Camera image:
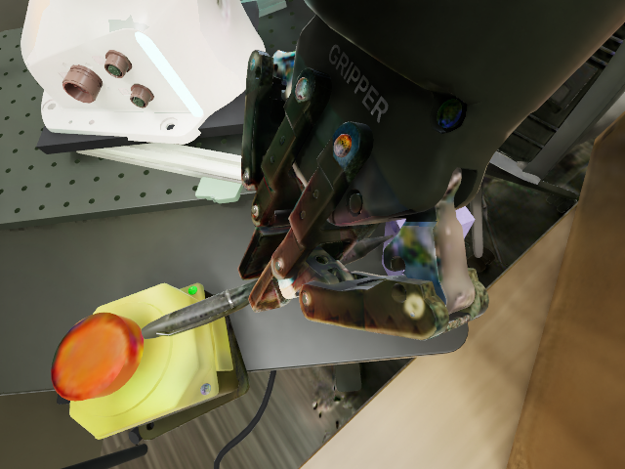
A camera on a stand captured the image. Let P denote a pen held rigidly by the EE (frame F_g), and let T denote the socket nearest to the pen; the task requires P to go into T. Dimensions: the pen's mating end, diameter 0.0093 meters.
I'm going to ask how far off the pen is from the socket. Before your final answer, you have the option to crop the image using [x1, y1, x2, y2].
[340, 190, 440, 290]
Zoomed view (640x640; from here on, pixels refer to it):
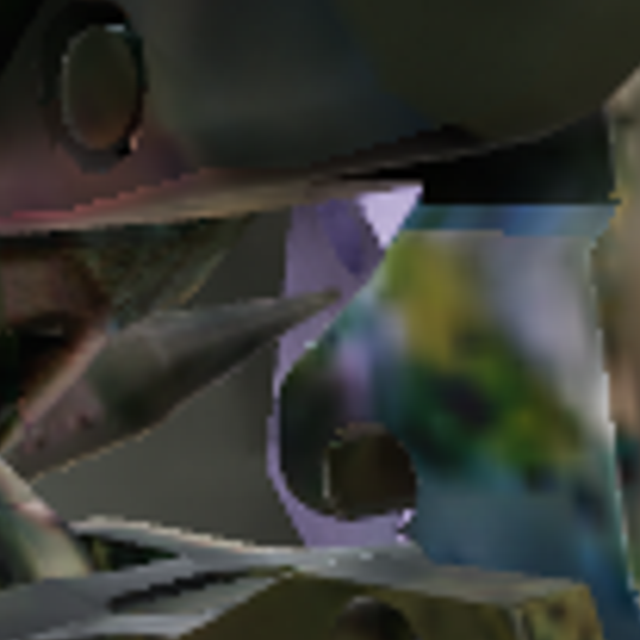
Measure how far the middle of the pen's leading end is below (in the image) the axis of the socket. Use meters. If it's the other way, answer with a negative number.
0.0058
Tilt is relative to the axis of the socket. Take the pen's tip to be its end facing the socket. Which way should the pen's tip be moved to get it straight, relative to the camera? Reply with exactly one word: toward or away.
toward
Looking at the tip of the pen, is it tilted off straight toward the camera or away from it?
Away
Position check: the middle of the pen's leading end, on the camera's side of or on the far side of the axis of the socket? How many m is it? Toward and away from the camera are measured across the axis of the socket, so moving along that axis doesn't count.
0.0011 m to the camera's side
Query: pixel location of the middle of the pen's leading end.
x=337, y=293
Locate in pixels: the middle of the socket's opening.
x=338, y=224
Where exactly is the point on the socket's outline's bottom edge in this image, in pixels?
x=360, y=277
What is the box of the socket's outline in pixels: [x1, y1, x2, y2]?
[312, 172, 364, 276]
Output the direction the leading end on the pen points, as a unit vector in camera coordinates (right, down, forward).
[0.92, -0.34, 0.21]
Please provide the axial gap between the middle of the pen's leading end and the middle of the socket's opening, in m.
0.0028
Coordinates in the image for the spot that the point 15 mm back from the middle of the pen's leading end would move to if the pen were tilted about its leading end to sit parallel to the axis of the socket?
x=185, y=353
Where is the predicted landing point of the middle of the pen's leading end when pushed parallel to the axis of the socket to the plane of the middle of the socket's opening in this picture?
x=365, y=282
